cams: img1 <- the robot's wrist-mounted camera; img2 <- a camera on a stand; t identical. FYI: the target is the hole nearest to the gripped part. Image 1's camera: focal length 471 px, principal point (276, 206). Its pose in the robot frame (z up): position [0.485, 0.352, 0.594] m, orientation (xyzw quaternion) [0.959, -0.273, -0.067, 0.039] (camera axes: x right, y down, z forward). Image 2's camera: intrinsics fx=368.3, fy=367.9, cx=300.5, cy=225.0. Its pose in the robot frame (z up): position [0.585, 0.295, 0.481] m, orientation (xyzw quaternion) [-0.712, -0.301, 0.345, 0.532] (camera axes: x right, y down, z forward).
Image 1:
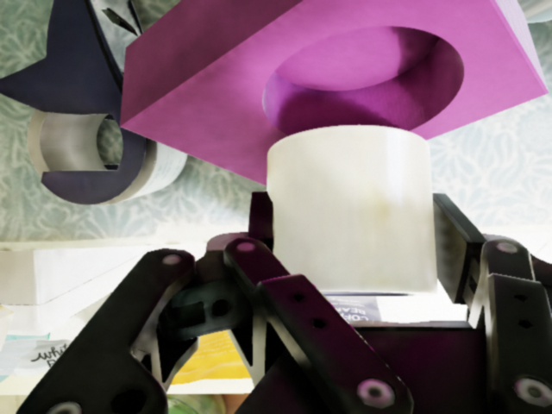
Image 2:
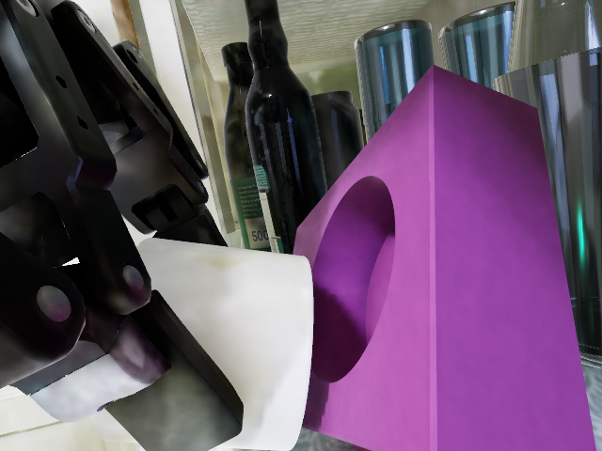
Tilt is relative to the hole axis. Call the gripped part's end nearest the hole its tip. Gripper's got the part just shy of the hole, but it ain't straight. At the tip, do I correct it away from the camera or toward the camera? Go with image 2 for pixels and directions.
Away

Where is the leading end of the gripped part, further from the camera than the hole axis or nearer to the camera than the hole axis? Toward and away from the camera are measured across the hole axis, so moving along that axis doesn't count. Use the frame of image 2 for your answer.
further

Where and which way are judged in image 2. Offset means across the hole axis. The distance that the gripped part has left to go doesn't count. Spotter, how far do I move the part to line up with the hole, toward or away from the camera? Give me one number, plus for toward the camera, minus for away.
+13 mm

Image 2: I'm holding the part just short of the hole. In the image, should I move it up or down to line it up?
up

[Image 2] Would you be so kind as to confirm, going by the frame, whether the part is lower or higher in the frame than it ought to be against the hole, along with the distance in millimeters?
Lower, 24 mm

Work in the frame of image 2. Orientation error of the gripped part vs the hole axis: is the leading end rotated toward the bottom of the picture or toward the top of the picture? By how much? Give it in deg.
7° up
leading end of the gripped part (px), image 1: (346, 152)
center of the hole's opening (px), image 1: (360, 97)
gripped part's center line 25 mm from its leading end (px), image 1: (348, 221)
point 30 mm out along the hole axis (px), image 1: (373, 186)
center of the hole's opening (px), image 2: (340, 273)
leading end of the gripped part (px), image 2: (297, 346)
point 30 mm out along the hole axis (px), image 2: (243, 248)
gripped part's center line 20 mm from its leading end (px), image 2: (234, 340)
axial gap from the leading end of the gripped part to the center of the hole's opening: 4 mm
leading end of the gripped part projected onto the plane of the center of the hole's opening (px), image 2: (310, 348)
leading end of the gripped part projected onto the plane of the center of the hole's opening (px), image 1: (345, 141)
